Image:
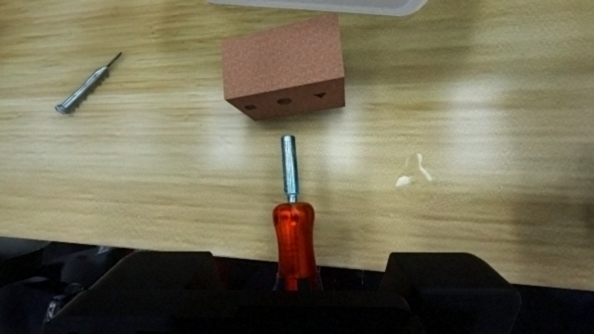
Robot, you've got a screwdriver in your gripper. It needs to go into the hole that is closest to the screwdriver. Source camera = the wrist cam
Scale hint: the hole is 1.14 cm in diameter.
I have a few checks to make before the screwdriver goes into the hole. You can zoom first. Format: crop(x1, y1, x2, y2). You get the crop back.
crop(220, 60, 360, 200)
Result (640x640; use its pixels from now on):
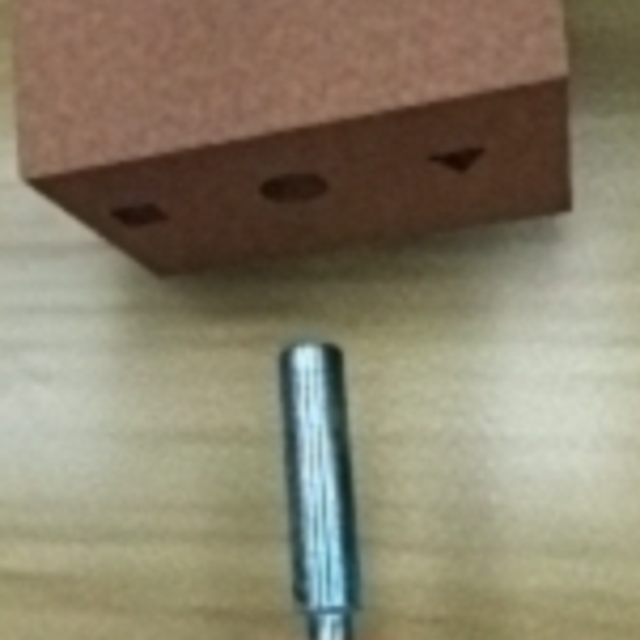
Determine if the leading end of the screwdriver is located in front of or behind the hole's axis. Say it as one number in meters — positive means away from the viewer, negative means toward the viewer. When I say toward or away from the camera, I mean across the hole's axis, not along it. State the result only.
-0.0031
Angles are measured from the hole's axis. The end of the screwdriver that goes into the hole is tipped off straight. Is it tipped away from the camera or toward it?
away
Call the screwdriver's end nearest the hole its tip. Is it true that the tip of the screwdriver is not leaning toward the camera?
Yes
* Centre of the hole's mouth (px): (294, 188)
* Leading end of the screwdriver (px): (310, 353)
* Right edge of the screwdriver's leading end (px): (343, 350)
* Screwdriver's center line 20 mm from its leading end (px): (319, 477)
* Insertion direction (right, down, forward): [-0.08, -0.99, 0.11]
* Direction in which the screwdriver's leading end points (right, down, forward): [-0.08, -0.98, 0.19]
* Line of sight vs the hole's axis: 66.8 degrees
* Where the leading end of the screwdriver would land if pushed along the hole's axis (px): (296, 180)
